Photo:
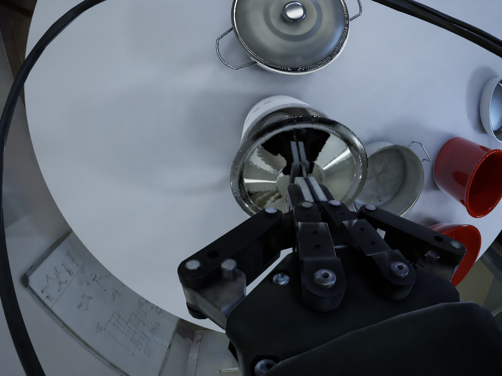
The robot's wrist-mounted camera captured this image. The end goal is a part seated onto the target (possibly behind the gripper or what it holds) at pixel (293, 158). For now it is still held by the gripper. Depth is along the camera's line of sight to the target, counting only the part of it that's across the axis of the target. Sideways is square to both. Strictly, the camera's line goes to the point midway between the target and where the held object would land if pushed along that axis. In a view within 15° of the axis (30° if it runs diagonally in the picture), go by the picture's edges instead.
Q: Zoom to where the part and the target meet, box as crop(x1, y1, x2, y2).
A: crop(200, 30, 410, 240)
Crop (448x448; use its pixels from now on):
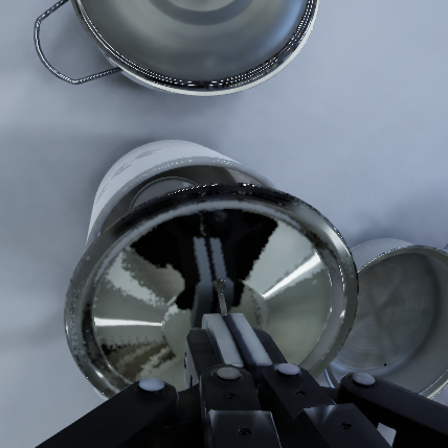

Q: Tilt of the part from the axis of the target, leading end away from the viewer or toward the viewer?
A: Toward

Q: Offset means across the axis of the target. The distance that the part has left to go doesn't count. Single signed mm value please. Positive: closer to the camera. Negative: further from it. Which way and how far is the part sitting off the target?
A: -11.8

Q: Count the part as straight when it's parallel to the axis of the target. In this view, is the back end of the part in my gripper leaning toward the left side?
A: Yes
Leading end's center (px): (215, 318)
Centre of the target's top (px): (200, 274)
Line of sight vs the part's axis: 38.9°
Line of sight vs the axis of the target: 19.7°
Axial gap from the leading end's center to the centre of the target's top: 11.7 mm
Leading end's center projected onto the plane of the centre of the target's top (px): (209, 305)
